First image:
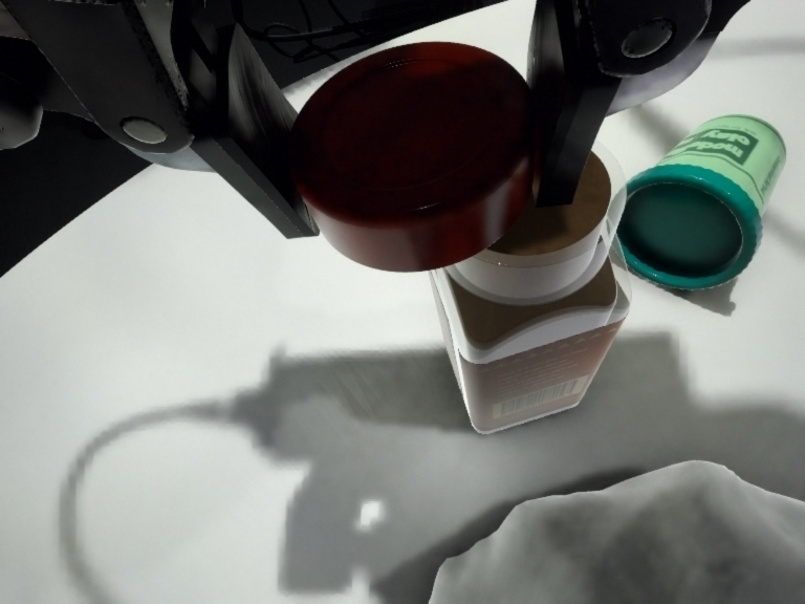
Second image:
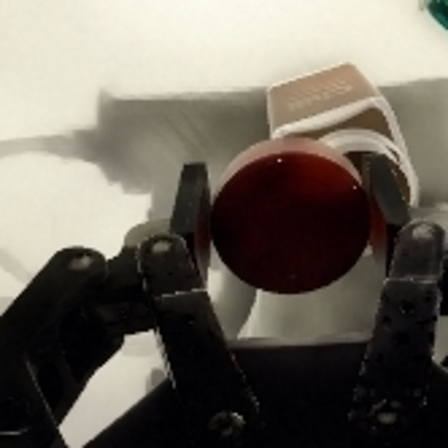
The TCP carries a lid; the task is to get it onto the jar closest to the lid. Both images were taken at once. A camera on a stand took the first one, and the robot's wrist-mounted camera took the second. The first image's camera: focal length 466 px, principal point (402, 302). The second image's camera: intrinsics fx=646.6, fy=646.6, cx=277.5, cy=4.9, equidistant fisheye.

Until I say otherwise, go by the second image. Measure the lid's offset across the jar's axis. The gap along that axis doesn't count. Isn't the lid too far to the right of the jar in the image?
No
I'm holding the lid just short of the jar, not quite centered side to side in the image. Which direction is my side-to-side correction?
Rightward.
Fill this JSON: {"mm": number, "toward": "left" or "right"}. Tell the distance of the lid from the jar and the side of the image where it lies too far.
{"mm": 20, "toward": "left"}
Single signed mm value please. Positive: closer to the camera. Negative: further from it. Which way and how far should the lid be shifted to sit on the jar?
-6
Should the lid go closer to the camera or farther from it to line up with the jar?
Farther
